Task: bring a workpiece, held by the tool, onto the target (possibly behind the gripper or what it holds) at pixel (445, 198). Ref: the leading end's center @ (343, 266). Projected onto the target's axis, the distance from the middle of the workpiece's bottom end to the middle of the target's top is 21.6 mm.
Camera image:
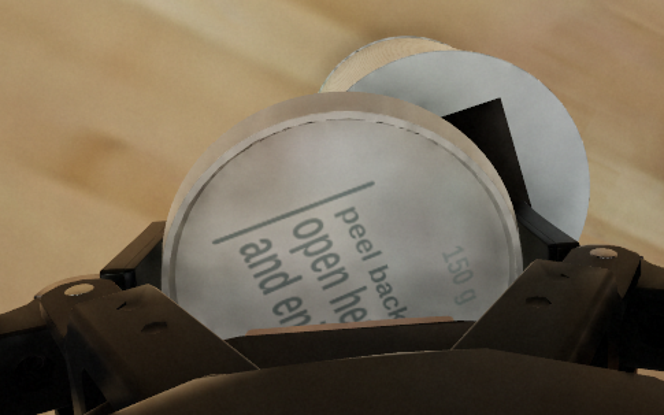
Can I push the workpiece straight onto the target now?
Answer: Not yet. Tilt the workpiece's back end 4° toward the camera, pivoting on its leading end. Shift the workpiece 28.0 mm right and 0.8 mm toward the camera. Then guide it straight on.
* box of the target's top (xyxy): [298, 49, 591, 333]
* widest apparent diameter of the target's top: 296 px
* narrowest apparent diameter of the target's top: 277 px
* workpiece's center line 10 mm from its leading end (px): (345, 288)
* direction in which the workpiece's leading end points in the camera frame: [-0.06, -0.26, 0.96]
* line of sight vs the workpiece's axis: 27°
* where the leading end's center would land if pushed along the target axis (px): (342, 233)
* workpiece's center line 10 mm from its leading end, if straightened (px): (344, 285)
